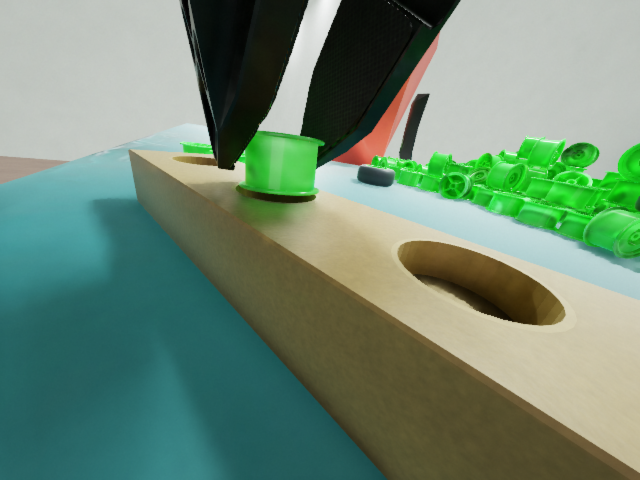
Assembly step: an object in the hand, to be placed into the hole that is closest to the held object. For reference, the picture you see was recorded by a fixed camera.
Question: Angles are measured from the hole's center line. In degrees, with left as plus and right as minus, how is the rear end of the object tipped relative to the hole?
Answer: +2°
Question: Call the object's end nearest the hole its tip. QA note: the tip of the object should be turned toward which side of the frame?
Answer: Left
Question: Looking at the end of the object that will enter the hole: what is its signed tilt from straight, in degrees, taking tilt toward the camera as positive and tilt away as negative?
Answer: 5°
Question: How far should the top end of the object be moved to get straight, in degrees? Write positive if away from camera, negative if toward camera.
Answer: -5°
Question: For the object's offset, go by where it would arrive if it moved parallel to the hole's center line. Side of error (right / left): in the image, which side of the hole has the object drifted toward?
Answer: Right
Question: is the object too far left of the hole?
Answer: no
